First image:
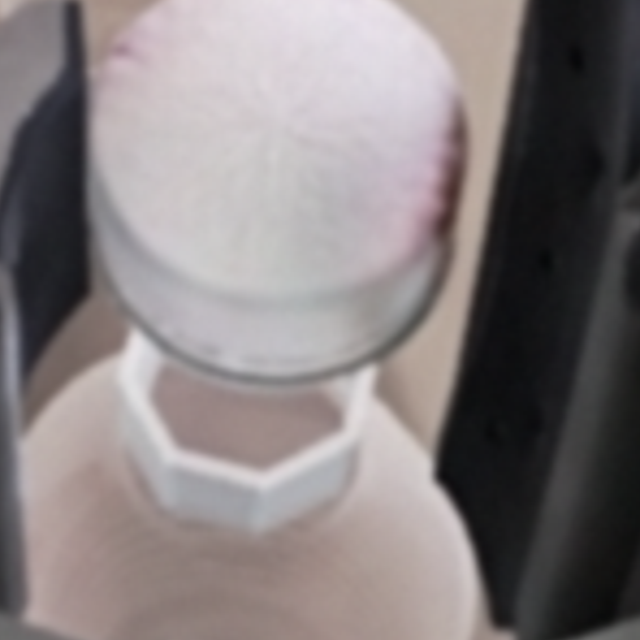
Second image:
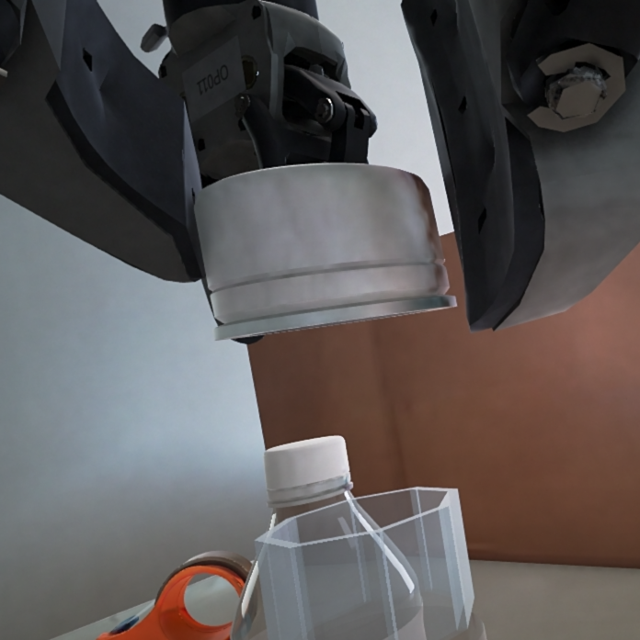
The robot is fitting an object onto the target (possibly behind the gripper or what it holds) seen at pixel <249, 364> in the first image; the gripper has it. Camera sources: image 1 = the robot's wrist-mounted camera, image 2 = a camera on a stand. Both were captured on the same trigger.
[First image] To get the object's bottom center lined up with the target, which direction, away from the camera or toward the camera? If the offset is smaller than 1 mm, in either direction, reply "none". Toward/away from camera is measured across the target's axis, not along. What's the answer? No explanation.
toward
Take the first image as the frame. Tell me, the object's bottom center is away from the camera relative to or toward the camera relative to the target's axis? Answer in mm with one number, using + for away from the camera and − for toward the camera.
3.0
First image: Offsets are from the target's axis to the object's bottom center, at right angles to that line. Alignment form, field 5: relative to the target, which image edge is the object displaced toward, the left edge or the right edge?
Right edge
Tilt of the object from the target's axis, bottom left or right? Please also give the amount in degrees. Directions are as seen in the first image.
0°
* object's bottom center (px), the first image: x=274, y=217
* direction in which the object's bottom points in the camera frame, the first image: [0.04, 0.54, 0.84]
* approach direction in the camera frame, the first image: [0.02, 0.61, 0.79]
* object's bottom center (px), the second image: x=343, y=322
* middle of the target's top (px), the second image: x=363, y=512
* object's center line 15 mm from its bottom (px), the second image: x=326, y=221
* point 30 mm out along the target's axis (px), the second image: x=332, y=303
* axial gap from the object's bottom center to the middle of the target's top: 27.3 mm
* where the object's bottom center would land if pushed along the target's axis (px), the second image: x=370, y=506
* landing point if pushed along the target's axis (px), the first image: x=259, y=339
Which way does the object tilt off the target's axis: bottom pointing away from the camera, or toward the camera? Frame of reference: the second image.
away
